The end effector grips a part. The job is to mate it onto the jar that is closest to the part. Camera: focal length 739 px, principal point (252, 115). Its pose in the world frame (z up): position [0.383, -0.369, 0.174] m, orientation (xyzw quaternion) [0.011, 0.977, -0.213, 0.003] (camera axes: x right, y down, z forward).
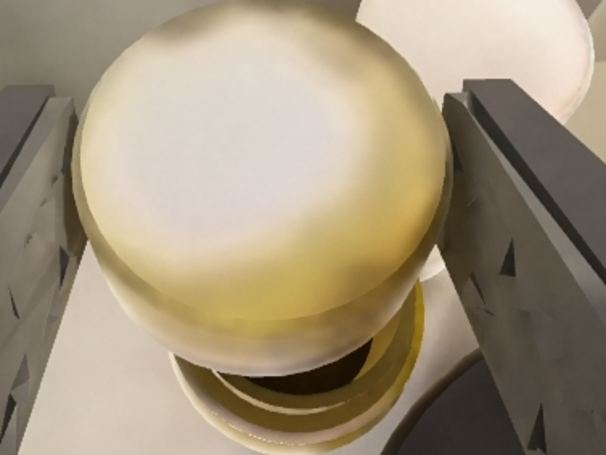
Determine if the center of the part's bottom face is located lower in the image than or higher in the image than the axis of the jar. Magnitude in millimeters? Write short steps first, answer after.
Leading end at (260, 209), jar at (299, 284)
Gap along the axis ≈ 14.5 mm
Pushed straight on, it lands at (260, 247)
Its miss has a component of 37.0 px toward the top of the picture
Scale that way ≈ 8.72 px/mm
Offset = 37.0 / 8.72 = 4.2 mm
Answer: higher, 4.2 mm
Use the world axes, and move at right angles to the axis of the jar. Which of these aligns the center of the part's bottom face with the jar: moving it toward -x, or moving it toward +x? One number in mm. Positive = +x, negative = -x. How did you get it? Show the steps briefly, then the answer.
Move to the right ≈ 4.4 mm, along [-1.00, 0.02, 0.00]
Move toward the bottom of the picture ≈ 4.2 mm, along [0.02, 1.00, 0.00]
x: 4.4 × -1.0 + 4.2 × 0.02 = -4.3 mm
Answer: -4.3
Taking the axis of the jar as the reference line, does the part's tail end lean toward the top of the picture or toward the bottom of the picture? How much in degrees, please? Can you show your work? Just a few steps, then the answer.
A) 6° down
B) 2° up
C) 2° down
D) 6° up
Leading end at (260, 209)
10 mm back along its center line: (261, 163)
If it were straight, that would be at (259, 174)
The difference has a component of 11.4 px toward the top of the picture
At about 11.0 px/mm, that's 11.4 / 11.0 = 1.0 mm
Its tail end leans asin(1.0 / 10) = 6° that way, so its leading end points toward the bottom of the picture
Answer: D
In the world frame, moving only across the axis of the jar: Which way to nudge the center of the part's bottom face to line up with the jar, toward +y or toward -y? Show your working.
Move to the right ≈ 4.4 mm, along [-1.00, 0.02, 0.00]
Move toward the bottom of the picture ≈ 4.2 mm, along [0.02, 1.00, 0.00]
y: 4.4 × 0.02 + 4.2 × 1.0 = 4.3 mm
Answer: +y
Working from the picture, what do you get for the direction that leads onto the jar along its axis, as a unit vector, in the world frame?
[0.00, 0.00, -1.00]
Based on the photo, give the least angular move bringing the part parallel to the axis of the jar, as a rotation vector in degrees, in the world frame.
[-6, 1, 0]
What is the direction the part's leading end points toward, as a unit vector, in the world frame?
[0.02, 0.10, -0.99]
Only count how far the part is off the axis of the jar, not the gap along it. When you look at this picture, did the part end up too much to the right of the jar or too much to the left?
left
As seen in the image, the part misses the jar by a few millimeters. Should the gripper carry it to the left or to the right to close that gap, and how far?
To the right, 4.4 mm
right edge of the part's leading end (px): (423, 210)
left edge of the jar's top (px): (181, 284)
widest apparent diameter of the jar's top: 239 px
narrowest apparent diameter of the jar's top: 230 px
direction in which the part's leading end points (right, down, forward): [-0.01, 0.51, 0.86]
